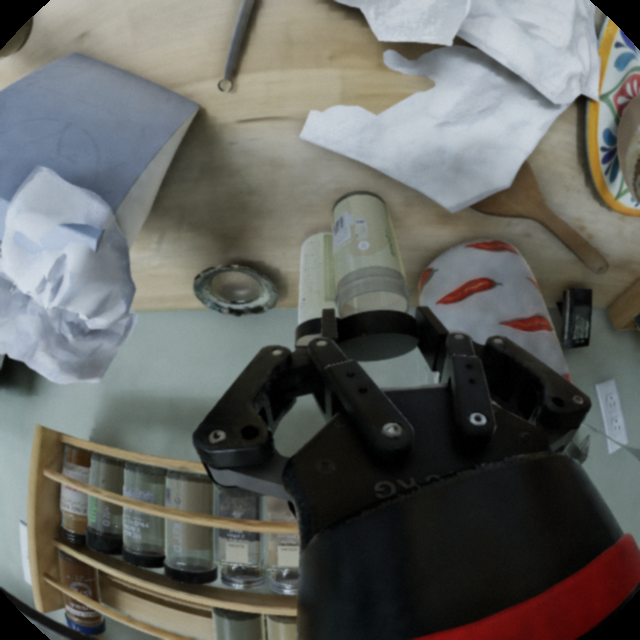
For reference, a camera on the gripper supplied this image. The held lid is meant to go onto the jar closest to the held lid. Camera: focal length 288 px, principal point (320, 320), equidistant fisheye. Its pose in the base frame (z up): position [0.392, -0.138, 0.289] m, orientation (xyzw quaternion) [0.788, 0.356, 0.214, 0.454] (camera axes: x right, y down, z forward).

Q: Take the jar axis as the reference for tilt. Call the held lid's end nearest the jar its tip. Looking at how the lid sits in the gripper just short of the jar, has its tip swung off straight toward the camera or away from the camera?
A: Its tip has swung 5° toward the camera.
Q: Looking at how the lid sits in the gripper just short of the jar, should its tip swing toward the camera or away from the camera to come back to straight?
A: Its tip should swing 5° away from the camera.
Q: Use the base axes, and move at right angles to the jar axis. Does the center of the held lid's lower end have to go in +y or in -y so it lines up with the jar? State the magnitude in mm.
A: 0.2 mm -y
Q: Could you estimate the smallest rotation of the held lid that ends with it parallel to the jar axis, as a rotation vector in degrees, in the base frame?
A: [-3, -4, 0]
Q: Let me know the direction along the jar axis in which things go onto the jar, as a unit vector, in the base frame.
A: [0.00, 0.00, -1.00]
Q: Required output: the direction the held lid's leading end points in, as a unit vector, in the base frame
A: [-0.08, 0.05, -1.00]
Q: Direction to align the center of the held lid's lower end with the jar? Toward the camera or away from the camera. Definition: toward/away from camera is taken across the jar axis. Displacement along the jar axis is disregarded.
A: away
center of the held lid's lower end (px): (373, 329)
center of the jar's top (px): (374, 311)
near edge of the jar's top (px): (372, 290)
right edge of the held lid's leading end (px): (416, 324)
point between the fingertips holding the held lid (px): (374, 320)
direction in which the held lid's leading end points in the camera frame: [-0.03, -0.91, 0.42]
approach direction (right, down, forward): [-0.01, -0.87, 0.50]
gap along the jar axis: 14.7 mm
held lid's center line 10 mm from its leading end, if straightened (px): (375, 344)
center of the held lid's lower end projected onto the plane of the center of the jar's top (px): (371, 308)
